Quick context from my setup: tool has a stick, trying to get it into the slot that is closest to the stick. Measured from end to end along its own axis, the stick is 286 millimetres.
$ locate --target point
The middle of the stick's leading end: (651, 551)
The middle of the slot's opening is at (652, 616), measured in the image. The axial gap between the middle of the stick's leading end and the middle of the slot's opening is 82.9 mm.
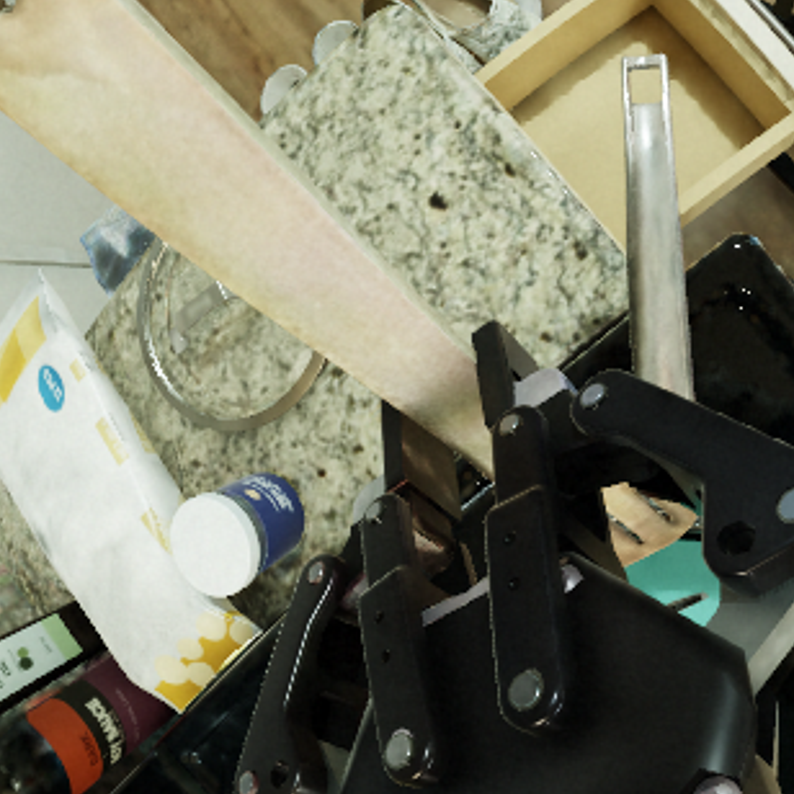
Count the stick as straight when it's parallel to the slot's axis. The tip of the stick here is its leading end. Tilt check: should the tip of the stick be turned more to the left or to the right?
left
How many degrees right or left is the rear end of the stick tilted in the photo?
13° left.
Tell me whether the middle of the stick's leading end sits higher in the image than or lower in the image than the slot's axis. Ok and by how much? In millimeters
23 mm higher
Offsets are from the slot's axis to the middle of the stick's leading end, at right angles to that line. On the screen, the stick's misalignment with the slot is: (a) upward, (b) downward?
(a) upward
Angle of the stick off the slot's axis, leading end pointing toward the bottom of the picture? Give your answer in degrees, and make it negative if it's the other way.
10
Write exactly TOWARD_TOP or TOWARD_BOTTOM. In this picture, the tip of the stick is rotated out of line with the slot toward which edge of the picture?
TOWARD_BOTTOM
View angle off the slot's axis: 9°
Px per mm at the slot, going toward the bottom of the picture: 2.0
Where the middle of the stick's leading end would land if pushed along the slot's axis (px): (677, 571)
